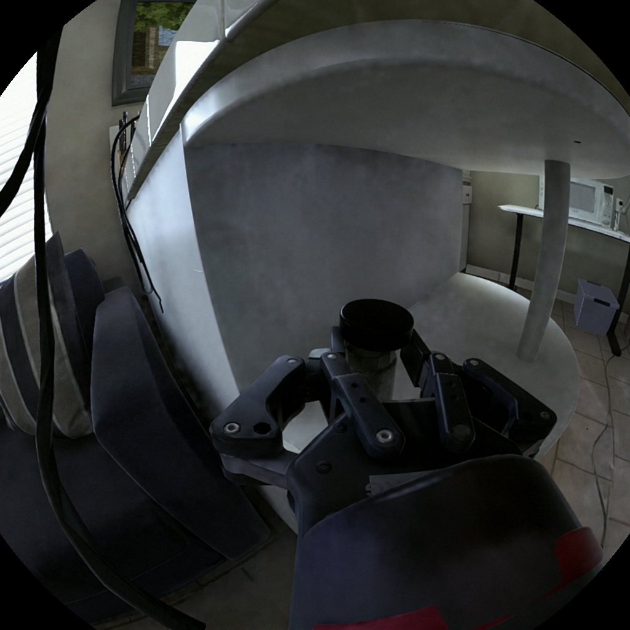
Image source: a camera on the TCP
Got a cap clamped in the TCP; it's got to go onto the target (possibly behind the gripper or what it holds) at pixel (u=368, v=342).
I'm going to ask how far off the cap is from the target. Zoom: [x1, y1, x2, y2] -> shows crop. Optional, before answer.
[270, 280, 420, 430]
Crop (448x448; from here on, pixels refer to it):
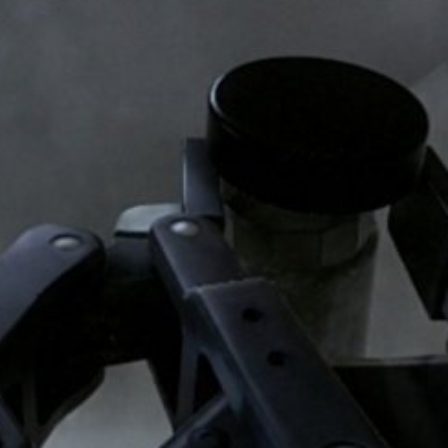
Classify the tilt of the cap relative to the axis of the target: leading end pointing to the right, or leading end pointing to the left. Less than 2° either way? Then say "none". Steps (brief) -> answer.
Leading end at [313, 152]
10 mm back along its center line: [319, 109]
If it were straight, that would be at [314, 109]
The difference has a component of 5.5 px to the right
At about 4.95 px/mm, that's 5.5 / 4.95 = 1.1 mm
Its tail end leans asin(1.1 / 10) = 6° that way, so its leading end points to the left
Final answer: left
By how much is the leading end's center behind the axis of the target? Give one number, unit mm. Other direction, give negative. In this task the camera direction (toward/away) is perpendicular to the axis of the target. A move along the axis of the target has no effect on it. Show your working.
Leading end at [313, 152], target at [293, 186]
Gap along the axis ≈ 19.3 mm
Pushed straight on, it lands at [311, 227]
Its miss has a component of 41.0 px toward the viewer
Scale that way ≈ 2.49 px/mm
Offset = 41.0 / 2.49 = 16.5 mm
Final answer: -16.5
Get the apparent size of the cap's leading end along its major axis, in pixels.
216
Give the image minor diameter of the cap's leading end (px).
112
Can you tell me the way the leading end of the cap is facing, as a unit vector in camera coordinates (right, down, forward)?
[-0.02, 0.88, 0.47]
